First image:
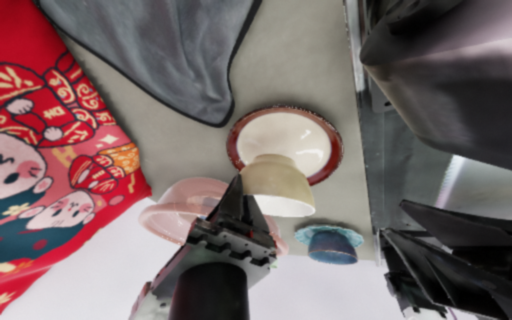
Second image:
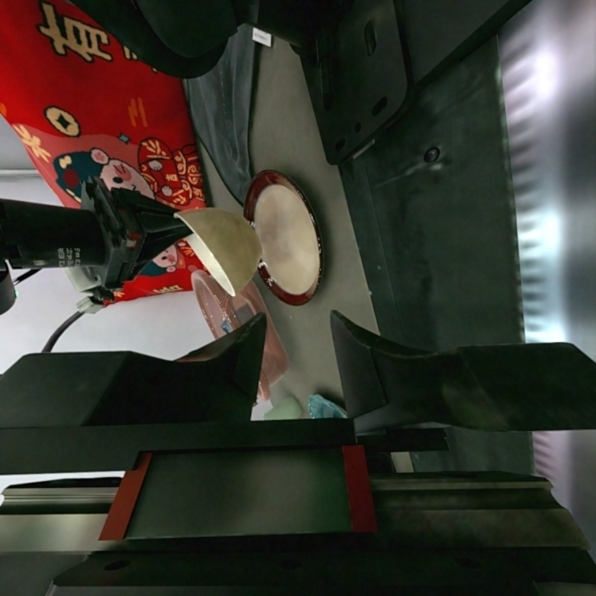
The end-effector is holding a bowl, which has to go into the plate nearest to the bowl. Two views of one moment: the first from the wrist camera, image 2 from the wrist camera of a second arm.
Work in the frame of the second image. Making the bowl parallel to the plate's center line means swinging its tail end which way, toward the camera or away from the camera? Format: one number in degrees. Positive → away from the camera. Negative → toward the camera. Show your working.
If it were straight, the bowl would be seen about 67° from end-on
It's seen about 70° from end-on
Its tail end leans 70 - 67 = 3° away from the camera, so its leading end points toward the camera
=> -3

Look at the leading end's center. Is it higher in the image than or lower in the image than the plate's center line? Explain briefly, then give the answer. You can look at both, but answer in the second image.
Leading end at (247, 236), plate at (274, 247)
Gap along the axis ≈ 38.7 mm
Pushed straight in, it lands at (269, 231)
Its miss has a component of 16.8 px up in the image
Scale that way ≈ 0.67 px/mm
Offset = 16.8 / 0.67 = 25.1 mm
=> higher
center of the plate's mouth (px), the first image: (280, 158)
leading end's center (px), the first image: (273, 165)
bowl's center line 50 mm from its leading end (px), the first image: (270, 196)
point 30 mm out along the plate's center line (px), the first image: (279, 170)
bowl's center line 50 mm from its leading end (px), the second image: (216, 253)
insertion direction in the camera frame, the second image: [0.77, -0.37, 0.52]
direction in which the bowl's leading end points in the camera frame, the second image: [0.72, -0.59, 0.38]
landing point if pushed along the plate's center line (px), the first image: (276, 148)

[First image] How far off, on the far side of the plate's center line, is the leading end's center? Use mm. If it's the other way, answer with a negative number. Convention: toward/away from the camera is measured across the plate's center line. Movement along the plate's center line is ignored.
-23.0

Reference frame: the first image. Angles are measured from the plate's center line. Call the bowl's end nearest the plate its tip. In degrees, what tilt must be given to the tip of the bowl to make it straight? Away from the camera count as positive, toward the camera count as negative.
+15°

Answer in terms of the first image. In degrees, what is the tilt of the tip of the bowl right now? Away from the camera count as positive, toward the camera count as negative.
-15°
